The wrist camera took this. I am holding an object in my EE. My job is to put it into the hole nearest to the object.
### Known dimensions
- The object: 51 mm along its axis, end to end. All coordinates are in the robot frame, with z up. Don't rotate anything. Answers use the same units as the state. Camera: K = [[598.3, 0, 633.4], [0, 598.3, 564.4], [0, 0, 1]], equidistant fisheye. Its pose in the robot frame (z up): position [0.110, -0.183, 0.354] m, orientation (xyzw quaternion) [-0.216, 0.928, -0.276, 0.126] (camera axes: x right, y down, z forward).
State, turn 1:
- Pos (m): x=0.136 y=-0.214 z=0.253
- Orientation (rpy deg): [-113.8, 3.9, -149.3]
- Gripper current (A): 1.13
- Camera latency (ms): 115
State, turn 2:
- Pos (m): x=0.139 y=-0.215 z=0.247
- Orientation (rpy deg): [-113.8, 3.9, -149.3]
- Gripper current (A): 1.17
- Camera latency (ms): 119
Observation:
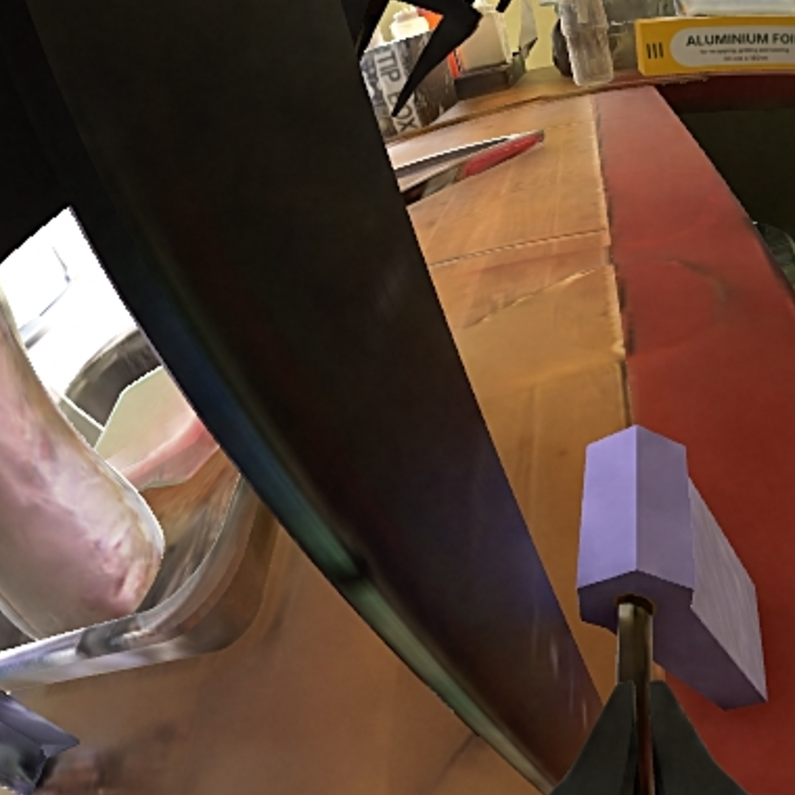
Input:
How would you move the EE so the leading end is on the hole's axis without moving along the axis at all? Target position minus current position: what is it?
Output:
x=0.000 y=0.000 z=0.002
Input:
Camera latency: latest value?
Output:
119 ms
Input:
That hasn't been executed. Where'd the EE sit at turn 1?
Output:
x=0.136 y=-0.214 z=0.253
